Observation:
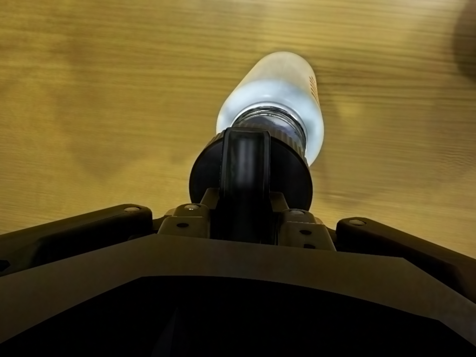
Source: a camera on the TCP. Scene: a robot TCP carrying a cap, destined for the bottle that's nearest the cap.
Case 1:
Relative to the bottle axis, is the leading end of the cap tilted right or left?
Left

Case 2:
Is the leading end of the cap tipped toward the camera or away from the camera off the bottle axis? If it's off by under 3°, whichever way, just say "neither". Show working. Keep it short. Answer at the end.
If it were straight, the cap would be seen about 28° from end-on
It's seen about 23° from end-on
Its rear end leans 28 - 23 = 5° toward the camera, so its leading end points away from the camera
=> Away

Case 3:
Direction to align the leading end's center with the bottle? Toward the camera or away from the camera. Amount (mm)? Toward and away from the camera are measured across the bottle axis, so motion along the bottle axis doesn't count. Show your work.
Leading end at x=252, y=177, bottle at x=264, y=151
Gap along the axis ≈ 50.4 mm
Pushed straight on, it lands at x=261, y=147
Its miss has a component of 3.4 px toward the camera
Scale that way ≈ 1.25 px/mm
Offset = 3.4 / 1.25 = 2.7 mm
=> Away, 2.7 mm

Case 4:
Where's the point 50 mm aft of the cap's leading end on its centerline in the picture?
x=244, y=218

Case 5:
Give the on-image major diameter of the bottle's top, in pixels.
79 px

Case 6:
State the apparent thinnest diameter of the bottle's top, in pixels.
72 px

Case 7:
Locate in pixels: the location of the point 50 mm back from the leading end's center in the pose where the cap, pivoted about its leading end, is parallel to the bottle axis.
x=237, y=225
